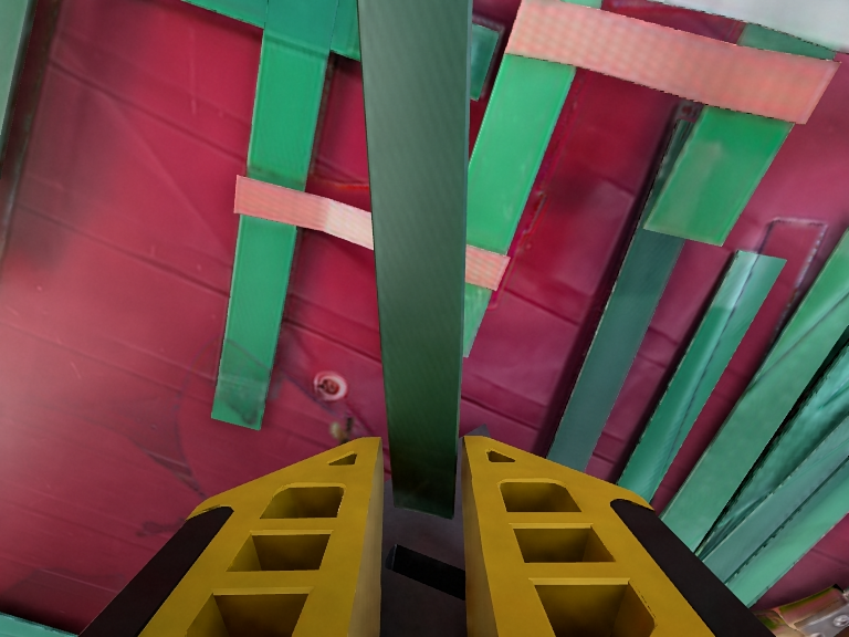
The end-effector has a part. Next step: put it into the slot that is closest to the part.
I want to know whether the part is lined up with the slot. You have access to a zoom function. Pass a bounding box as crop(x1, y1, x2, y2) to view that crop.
crop(250, 307, 580, 637)
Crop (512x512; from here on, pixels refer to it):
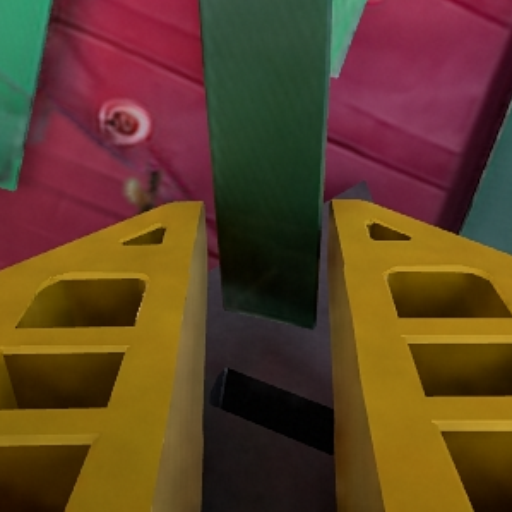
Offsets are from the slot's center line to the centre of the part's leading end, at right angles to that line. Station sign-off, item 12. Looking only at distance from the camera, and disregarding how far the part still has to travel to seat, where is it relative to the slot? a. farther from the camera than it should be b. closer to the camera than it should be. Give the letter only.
a
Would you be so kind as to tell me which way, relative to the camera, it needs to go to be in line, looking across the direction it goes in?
Toward the camera
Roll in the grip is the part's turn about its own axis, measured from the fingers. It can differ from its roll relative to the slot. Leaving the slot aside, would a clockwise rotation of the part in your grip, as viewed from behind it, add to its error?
Yes
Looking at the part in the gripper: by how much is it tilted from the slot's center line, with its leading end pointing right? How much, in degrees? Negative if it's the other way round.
+8.7
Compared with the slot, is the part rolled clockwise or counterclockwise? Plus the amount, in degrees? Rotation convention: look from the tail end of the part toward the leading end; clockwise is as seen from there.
Clockwise, 0.3 deg
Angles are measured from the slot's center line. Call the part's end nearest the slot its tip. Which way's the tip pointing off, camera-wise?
Away from the camera.
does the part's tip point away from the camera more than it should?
yes
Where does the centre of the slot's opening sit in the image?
[278, 409]
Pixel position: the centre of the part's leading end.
[268, 318]
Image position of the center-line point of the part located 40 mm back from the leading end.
[256, 90]
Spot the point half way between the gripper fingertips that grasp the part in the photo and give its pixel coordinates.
[267, 222]
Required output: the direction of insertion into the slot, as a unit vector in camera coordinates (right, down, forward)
[-0.14, 0.91, 0.39]
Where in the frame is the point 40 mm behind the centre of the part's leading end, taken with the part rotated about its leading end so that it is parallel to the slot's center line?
[314, 72]
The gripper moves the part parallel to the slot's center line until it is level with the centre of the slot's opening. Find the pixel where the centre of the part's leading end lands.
[258, 376]
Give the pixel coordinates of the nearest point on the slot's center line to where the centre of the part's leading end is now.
[290, 350]
